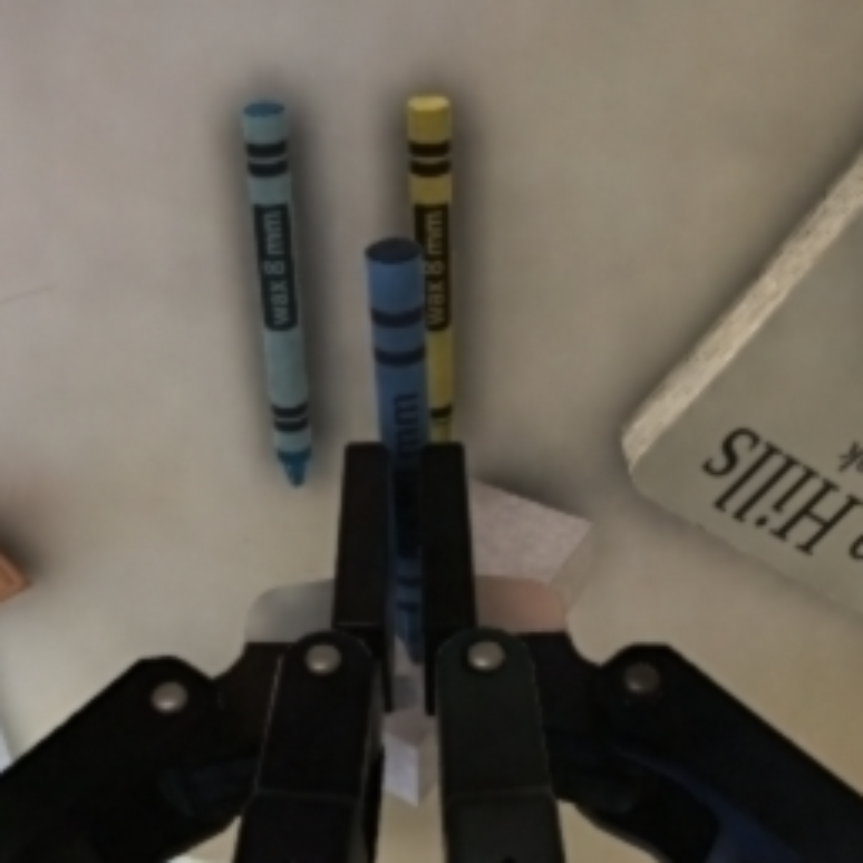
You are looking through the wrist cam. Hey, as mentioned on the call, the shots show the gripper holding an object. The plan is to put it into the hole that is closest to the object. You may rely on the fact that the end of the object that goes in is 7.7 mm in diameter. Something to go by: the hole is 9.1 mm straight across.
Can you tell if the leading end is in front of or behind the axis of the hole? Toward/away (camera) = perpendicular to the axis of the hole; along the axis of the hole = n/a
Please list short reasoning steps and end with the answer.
Leading end at (417, 662), hole at (398, 692)
Gap along the axis ≈ 3.7 mm
Pushed straight in, it lands at (417, 674)
Its miss has a component of 17.0 px away from the viewer
Scale that way ≈ 3.98 px/mm
Offset = 17.0 / 3.98 = 4.3 mm
=> behind

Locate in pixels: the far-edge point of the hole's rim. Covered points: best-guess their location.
(397, 674)

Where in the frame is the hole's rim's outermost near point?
(398, 710)

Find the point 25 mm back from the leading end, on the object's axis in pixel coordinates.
(412, 568)

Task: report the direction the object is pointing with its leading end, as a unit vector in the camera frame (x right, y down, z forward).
[0.08, 0.91, 0.41]

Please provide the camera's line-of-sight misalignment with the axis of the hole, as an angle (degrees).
39 degrees

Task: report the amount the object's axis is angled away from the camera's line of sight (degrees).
40 degrees
